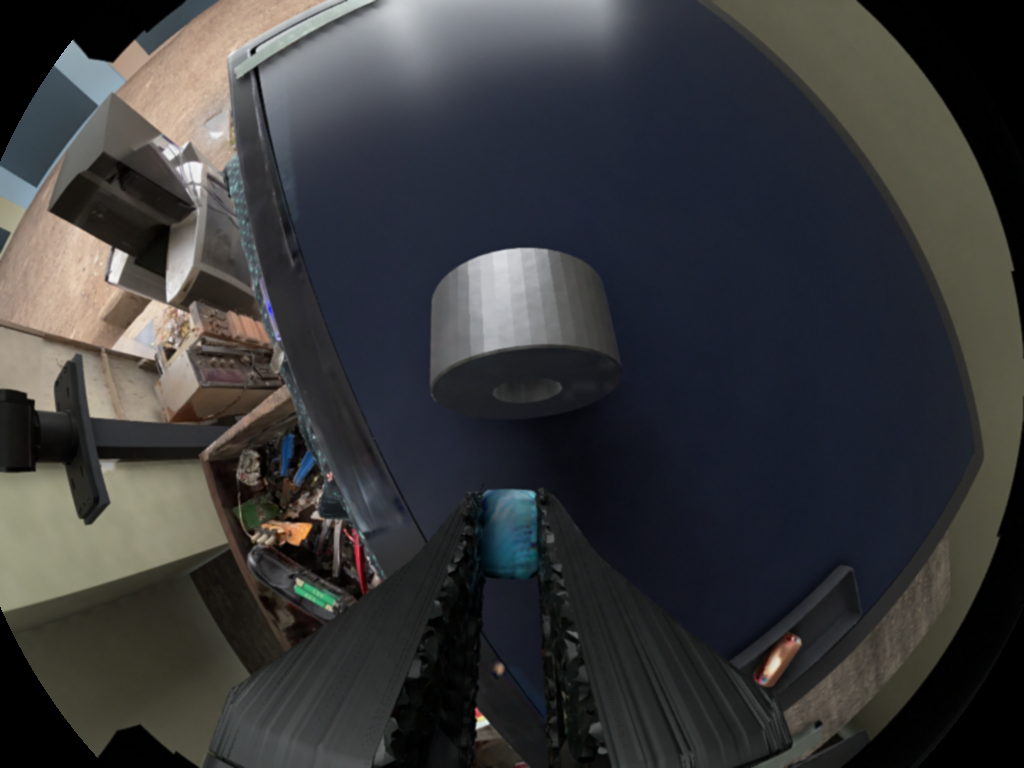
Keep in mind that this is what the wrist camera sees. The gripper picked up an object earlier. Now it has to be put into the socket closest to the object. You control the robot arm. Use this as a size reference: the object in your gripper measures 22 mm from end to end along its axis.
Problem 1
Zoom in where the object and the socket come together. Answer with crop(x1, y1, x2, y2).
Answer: crop(320, 270, 640, 590)
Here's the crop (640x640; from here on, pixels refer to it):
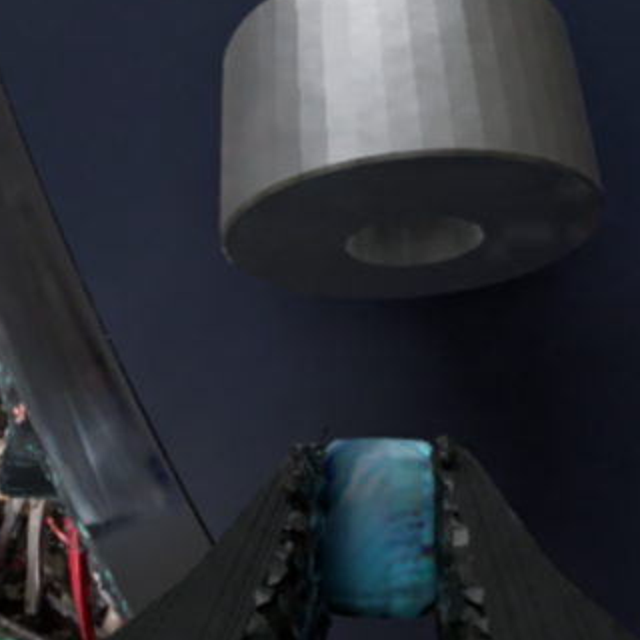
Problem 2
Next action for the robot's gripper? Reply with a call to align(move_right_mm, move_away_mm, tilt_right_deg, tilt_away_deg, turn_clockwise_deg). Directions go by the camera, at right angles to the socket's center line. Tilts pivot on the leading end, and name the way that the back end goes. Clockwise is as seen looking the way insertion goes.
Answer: align(7.0, 7.9, 5, 0, 0)
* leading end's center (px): (381, 443)
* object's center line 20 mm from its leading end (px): (379, 597)
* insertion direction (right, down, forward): [-0.08, -0.93, 0.37]
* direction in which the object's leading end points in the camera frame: [0.01, -0.93, 0.37]
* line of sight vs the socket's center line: 69°
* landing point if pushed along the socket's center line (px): (364, 227)
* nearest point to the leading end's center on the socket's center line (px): (434, 444)
